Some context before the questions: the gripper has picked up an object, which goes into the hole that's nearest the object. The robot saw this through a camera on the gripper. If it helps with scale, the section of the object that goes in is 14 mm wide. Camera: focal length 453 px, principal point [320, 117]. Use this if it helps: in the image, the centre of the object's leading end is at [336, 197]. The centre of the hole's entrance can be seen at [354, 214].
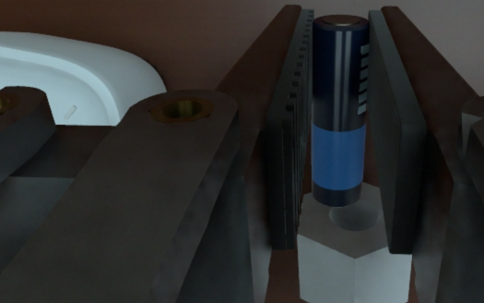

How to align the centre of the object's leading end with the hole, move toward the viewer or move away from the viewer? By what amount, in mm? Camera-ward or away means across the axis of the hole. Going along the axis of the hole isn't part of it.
Away, 6.0 mm

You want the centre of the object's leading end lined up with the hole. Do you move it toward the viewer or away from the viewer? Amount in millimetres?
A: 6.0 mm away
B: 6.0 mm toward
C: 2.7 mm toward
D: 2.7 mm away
A

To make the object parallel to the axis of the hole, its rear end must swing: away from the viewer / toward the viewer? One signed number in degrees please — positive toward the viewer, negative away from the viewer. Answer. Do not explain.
+1

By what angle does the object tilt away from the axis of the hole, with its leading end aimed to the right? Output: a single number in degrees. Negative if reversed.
-1

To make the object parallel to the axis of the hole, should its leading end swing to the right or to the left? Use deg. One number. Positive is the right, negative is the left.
+1

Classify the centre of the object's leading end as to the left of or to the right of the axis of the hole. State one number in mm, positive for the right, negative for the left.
-5.3
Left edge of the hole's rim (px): [329, 213]
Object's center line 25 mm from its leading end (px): [338, 117]
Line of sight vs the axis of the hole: 52 degrees
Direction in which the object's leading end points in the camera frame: [-0.01, 0.90, 0.43]

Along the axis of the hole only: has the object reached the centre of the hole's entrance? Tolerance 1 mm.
No
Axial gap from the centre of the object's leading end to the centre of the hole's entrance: 10.4 mm
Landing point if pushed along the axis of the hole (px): [336, 226]
